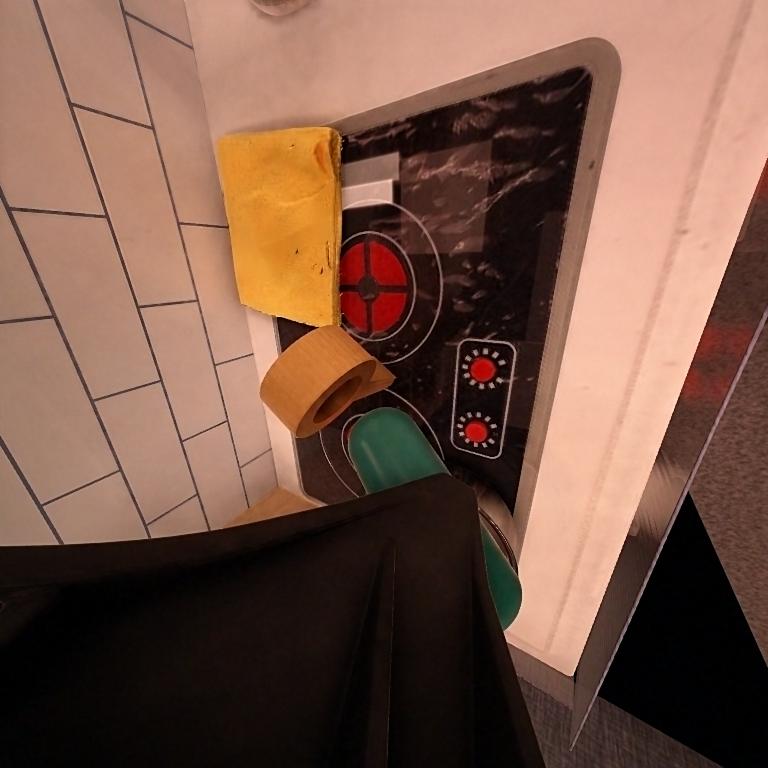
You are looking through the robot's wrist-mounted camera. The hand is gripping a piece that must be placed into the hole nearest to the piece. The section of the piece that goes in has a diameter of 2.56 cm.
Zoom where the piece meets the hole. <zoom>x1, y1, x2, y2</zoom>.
<zoom>270, 310, 490, 530</zoom>
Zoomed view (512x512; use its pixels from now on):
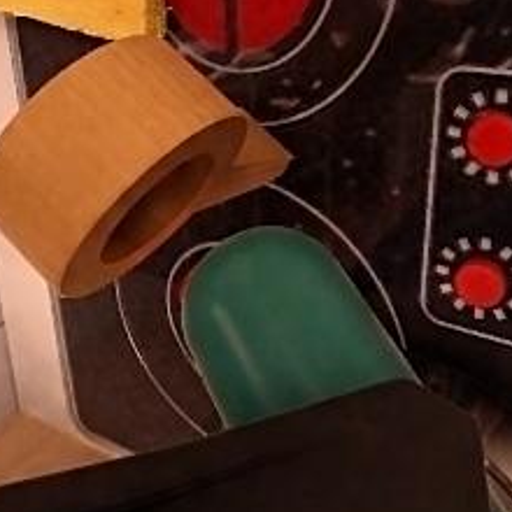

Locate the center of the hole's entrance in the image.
(160, 208)

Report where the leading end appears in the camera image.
(228, 246)

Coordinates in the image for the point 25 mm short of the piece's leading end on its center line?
(316, 389)

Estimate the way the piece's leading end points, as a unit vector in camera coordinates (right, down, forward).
[-0.51, -0.75, 0.42]

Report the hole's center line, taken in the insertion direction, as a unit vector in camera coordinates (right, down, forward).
[-0.71, -0.68, 0.18]

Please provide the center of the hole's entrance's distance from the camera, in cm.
12.4 cm

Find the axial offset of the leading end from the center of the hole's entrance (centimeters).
1.5 cm

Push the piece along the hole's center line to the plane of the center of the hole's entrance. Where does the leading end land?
(161, 179)

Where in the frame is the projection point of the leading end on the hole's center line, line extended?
(220, 269)

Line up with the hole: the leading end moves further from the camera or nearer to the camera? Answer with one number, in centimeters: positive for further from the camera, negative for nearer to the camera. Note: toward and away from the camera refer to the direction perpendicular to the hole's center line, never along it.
1.3

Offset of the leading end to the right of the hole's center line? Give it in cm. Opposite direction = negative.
0.4

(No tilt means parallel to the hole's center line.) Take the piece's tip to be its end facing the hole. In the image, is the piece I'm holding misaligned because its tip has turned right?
Yes

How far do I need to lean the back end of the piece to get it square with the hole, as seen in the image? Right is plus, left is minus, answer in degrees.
13°

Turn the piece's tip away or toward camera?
toward

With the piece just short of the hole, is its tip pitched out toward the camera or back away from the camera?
Back away from the camera
